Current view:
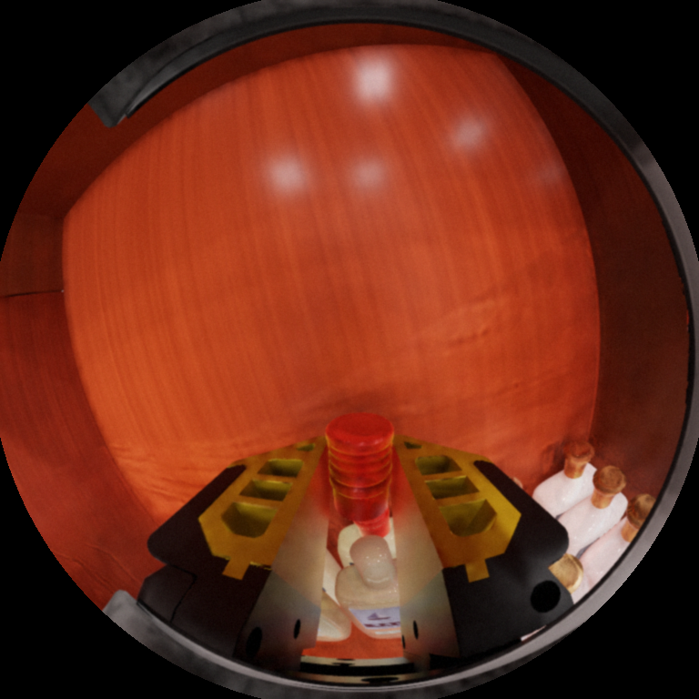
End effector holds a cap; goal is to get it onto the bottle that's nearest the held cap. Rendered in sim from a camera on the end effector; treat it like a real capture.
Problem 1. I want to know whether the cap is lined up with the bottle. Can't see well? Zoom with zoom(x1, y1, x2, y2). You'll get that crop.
zoom(250, 370, 490, 610)
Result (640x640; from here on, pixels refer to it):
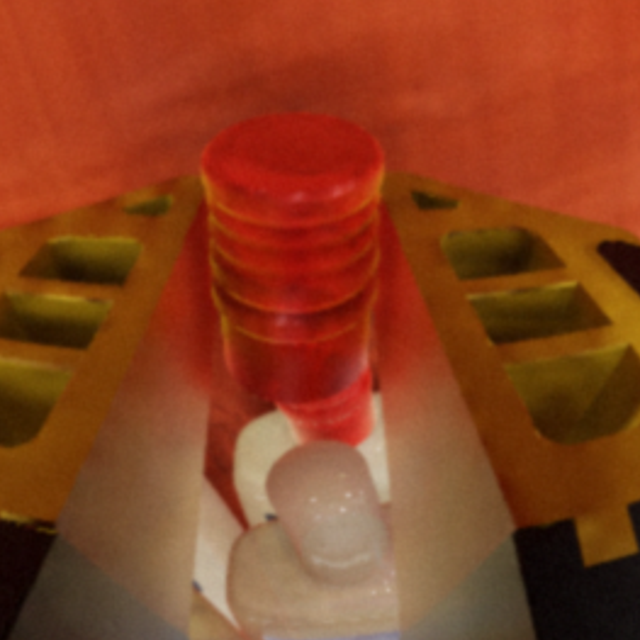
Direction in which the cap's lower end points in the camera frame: [0.04, 0.98, 0.18]
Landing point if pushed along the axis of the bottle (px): [335, 465]
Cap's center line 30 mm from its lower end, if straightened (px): [244, 199]
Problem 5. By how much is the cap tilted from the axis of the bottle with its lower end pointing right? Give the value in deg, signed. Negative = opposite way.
-12
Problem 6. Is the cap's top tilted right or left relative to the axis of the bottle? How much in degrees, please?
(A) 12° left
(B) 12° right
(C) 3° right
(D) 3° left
B
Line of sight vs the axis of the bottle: 34°
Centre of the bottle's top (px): [317, 479]
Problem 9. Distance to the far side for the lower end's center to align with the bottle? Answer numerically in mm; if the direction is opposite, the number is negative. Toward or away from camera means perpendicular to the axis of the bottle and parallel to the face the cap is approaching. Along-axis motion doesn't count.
-1.7
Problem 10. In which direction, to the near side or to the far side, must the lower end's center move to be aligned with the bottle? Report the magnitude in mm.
Near side, 1.7 mm
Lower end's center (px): [296, 356]
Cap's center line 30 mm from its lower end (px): [293, 192]
